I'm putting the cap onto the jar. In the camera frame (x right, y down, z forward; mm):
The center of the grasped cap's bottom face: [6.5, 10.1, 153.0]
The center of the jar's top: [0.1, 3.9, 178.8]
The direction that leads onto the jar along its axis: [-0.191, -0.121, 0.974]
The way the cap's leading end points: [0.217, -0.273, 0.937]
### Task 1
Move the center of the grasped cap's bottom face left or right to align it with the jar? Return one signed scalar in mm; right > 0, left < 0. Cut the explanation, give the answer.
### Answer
-1.2

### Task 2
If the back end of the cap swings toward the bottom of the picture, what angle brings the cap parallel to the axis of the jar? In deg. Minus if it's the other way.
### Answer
-9

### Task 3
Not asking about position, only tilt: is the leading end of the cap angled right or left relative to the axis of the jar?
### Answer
right

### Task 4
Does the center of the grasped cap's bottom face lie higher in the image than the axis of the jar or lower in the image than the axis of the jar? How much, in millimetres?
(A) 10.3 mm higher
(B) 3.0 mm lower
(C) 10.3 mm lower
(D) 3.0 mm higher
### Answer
B
